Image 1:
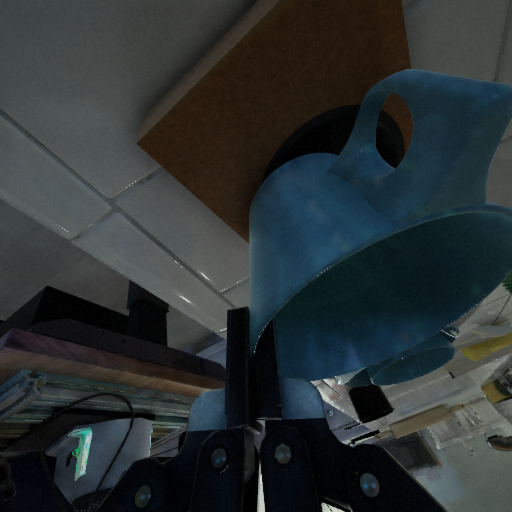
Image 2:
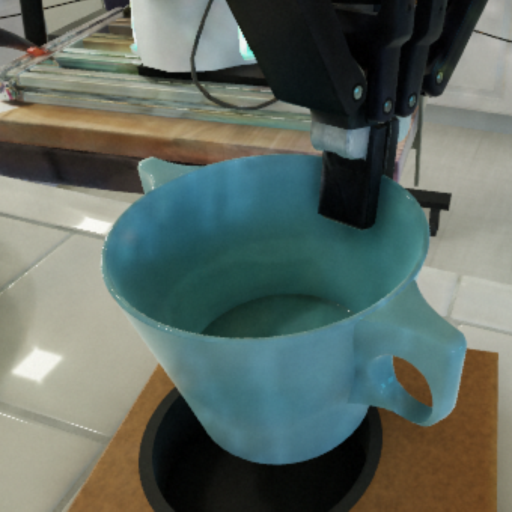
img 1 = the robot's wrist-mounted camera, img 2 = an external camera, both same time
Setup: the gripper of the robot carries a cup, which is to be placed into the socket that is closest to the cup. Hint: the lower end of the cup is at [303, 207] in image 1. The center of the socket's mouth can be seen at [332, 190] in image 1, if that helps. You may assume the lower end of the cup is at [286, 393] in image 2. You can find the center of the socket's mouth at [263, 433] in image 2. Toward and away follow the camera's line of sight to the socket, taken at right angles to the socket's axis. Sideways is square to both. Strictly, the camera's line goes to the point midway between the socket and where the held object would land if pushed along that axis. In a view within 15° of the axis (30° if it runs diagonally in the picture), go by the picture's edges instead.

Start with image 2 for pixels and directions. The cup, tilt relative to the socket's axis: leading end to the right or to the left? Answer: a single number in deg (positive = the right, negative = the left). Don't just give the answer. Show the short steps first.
Leading end at [286, 393]
50 mm back along its center line: [275, 285]
If it were straight, that would be at [277, 285]
The difference has a component of 2.4 px to the left
At about 3.17 px/mm, that's 2.4 / 3.17 = 0.8 mm
Its rear end leans asin(0.8 / 50) = 1° that way, so its leading end points to the right
Final answer: 1

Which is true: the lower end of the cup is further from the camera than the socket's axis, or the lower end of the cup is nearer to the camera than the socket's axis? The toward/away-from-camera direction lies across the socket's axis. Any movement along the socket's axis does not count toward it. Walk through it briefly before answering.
Image 2: leading end at [286, 393], socket at [263, 433]
Image 1: leading end at [303, 207], socket at [332, 190]
Let g be the gap along the axis, d the offset away from image 2's camera, and s the offset to the right in image 2
s ≈ 9.4 mm
In image 2 it looks 12.3 mm out along the axis: 0.62 g + 0.78 d - 0.03 s = 12.3
In image 1 it looks -16.7 mm across the axis (right is positive): -0.98 d - 0.22 s = -16.7
Solving: g = 1.5 mm, d = 14.9 mm
Final answer: further

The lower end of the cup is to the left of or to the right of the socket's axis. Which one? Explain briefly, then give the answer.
Leading end at [286, 393], socket at [263, 433]
Gap along the axis ≈ 1.2 mm
Pushed straight in, it lands at [286, 395]
Its miss has a component of 27.1 px to the right
Scale that way ≈ 2.89 px/mm
Offset = 27.1 / 2.89 = 9.4 mm
Final answer: right

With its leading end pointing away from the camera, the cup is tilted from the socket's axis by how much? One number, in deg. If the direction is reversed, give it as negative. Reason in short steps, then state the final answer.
Leading end at [286, 393]
50 mm back along its center line: [275, 285]
If it were straight, that would be at [277, 285]
The difference has a component of 0.4 px further from the camera
At about 2.0 px/mm, that's 0.4 / 2.0 = 0.2 mm
Its rear end leans asin(0.2 / 50) = 0° that way
Final answer: 0
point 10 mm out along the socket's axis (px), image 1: [341, 199]
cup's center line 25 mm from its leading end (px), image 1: [323, 236]
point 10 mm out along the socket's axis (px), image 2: [260, 414]
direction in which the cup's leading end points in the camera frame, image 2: [0.01, 0.84, 0.54]
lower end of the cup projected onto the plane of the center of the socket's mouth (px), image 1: [302, 206]
